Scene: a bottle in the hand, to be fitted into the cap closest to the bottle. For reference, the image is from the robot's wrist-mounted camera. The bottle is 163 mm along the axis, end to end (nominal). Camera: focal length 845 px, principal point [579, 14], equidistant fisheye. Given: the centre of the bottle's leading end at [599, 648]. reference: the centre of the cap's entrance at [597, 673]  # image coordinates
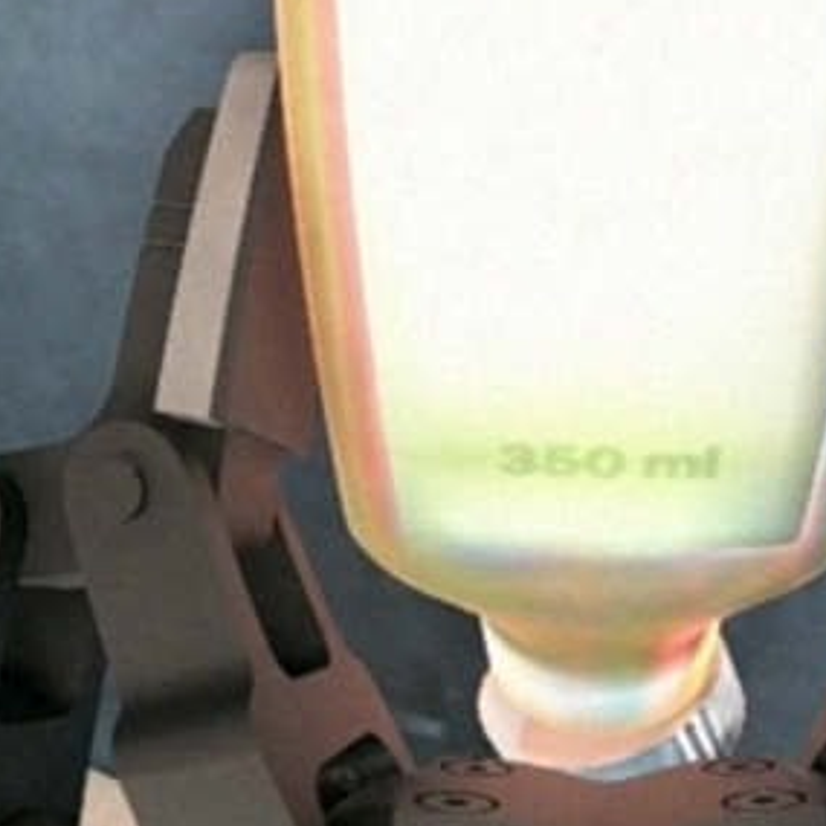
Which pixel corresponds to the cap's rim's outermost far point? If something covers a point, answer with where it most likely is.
[568, 611]

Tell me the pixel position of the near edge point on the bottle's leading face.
[633, 731]

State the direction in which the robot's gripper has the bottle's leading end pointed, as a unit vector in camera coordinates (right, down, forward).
[0.00, 0.98, 0.20]

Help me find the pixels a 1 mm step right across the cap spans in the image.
6.3

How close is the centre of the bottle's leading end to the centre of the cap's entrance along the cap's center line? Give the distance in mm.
7.5 mm

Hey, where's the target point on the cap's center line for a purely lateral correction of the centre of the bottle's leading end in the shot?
[583, 644]

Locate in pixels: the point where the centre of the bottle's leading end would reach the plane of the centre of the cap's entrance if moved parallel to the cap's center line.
[614, 677]

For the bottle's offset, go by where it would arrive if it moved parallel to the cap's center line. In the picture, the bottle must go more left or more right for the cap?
More left

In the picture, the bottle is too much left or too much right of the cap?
Too much right

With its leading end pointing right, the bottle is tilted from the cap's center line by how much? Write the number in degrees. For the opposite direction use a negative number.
-14

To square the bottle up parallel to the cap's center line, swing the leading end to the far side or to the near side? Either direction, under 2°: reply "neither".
near side

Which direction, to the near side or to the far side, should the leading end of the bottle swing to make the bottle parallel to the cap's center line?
near side

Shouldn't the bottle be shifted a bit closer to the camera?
No

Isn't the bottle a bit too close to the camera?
Yes
